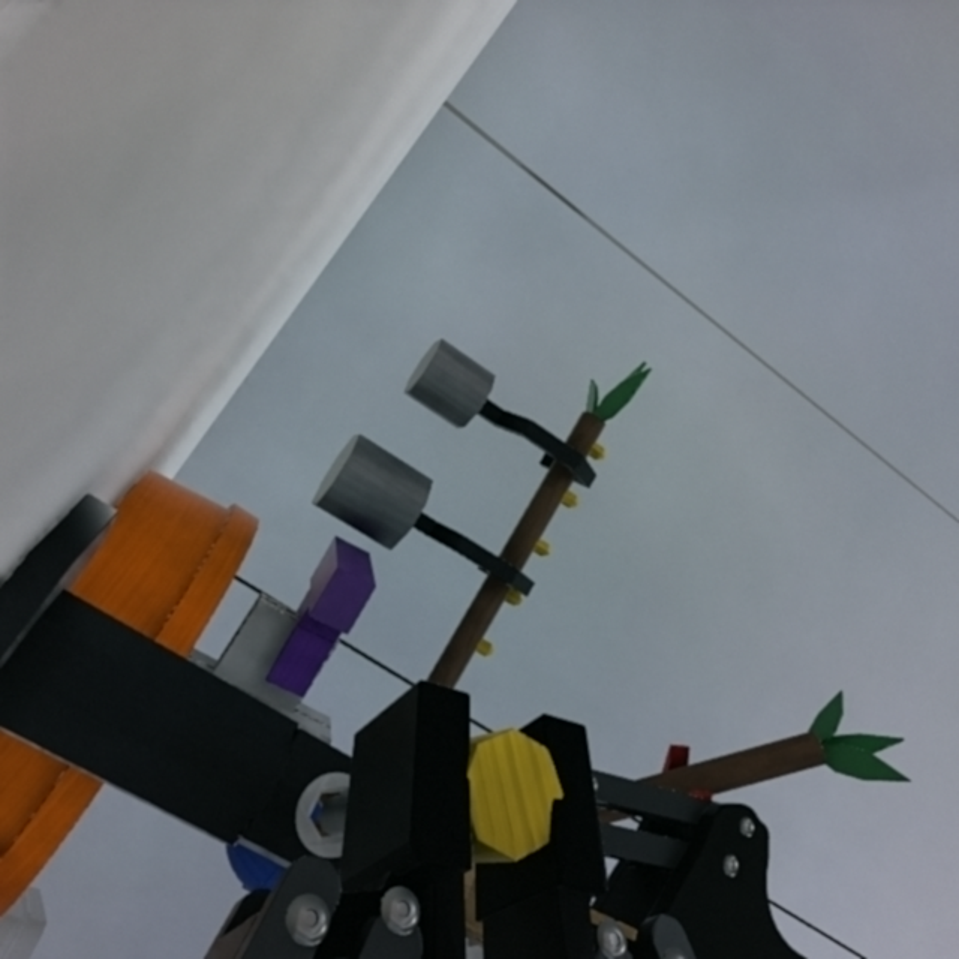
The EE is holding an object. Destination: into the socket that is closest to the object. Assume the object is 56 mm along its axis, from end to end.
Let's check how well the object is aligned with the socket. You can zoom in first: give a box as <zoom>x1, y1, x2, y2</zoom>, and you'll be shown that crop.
<zoom>240, 710, 410, 880</zoom>
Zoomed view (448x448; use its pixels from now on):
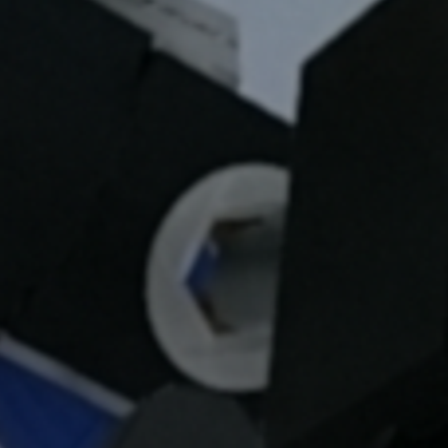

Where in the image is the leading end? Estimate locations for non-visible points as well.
x=227, y=283

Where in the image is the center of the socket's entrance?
x=248, y=275

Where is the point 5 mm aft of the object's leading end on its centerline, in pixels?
x=259, y=278

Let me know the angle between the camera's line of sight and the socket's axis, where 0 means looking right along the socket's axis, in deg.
20

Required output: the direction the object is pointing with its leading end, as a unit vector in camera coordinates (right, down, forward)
[-0.54, 0.36, 0.76]

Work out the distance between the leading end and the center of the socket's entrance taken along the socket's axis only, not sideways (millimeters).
4.9

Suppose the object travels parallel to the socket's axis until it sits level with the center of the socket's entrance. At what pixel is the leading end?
x=202, y=279

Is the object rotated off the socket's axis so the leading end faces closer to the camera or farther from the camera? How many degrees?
3° closer

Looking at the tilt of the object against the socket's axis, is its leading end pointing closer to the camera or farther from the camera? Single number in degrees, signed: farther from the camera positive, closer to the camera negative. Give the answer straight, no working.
-3

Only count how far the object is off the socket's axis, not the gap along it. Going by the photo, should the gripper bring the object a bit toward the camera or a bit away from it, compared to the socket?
A bit away from the camera, 3.2 mm.

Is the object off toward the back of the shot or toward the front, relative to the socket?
Toward the front

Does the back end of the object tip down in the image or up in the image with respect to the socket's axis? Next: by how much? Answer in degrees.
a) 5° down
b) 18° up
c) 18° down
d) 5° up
d

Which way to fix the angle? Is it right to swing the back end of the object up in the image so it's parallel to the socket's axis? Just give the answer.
No
